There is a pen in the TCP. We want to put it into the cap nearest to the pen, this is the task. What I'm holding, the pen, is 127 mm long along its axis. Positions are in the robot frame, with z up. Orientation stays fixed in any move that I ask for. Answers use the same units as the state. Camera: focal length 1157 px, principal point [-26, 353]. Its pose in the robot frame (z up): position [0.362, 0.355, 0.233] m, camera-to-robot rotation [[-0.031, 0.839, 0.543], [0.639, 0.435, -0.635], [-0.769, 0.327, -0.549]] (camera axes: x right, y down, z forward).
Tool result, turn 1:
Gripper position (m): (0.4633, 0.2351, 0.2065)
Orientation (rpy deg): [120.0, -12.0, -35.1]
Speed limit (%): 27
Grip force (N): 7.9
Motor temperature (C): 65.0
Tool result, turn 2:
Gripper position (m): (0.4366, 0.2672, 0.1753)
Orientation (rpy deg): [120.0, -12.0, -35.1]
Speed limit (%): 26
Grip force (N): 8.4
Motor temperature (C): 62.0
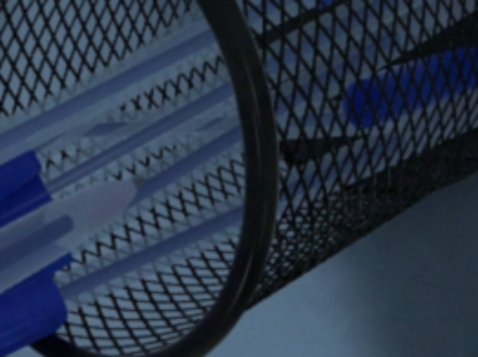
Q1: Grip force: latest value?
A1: 8.4 N
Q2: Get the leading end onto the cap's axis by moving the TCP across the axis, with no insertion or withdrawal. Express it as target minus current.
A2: (0.0000, 0.0007, 0.0000)
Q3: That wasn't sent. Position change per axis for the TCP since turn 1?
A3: (-0.0267, 0.0321, -0.0312)
